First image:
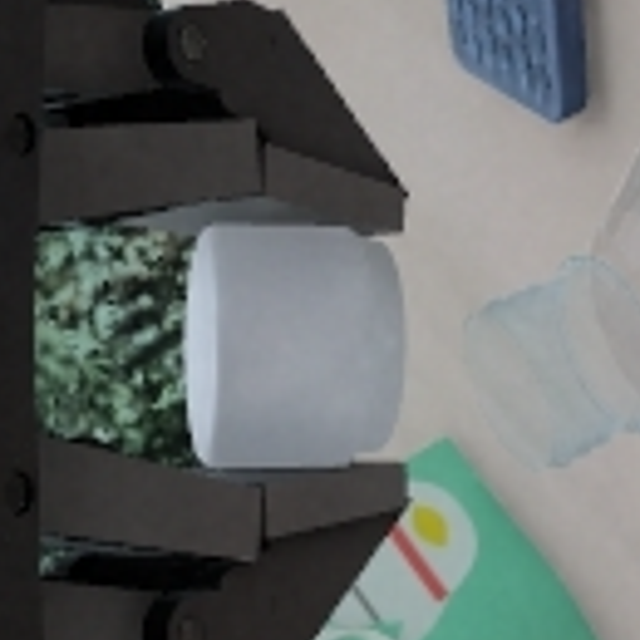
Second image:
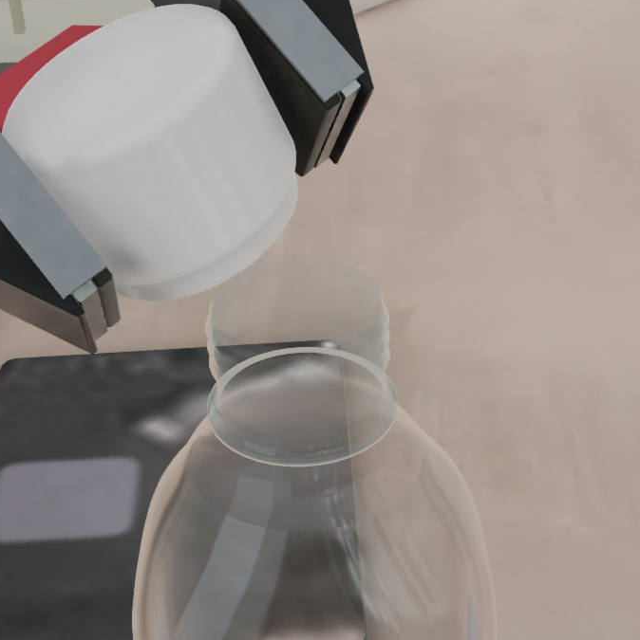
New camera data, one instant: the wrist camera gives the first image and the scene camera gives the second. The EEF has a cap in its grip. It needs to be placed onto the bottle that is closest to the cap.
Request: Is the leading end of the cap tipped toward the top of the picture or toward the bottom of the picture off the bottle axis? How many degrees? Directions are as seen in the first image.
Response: Down, 22.2°
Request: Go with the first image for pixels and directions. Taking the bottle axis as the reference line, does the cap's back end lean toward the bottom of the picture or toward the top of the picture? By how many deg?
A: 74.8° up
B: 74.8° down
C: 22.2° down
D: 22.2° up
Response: D
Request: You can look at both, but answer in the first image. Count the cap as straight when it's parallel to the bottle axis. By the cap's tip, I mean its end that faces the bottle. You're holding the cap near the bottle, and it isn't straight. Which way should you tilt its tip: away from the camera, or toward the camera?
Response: toward
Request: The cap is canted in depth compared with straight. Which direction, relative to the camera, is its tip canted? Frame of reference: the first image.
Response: Away from the camera
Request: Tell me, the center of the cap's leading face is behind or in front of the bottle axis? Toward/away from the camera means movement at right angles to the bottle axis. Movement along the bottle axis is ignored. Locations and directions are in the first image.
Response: In front
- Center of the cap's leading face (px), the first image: (374, 345)
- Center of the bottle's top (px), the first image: (518, 387)
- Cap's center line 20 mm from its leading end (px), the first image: (231, 345)
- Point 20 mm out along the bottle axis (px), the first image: (398, 443)
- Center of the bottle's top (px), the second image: (296, 312)
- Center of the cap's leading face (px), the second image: (197, 223)
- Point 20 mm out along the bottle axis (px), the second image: (289, 187)
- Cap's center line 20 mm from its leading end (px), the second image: (128, 105)
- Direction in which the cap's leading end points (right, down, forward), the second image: [0.39, 0.69, 0.61]
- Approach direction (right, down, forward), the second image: [0.07, 0.87, 0.49]
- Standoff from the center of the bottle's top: 18 mm
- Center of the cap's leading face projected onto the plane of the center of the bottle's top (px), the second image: (209, 339)
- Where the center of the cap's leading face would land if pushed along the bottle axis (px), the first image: (487, 297)
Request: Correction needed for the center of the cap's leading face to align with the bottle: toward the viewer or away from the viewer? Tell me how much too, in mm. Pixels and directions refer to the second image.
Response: Away, 5 mm
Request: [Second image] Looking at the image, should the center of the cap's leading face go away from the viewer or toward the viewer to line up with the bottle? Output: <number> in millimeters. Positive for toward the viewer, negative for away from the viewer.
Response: -5
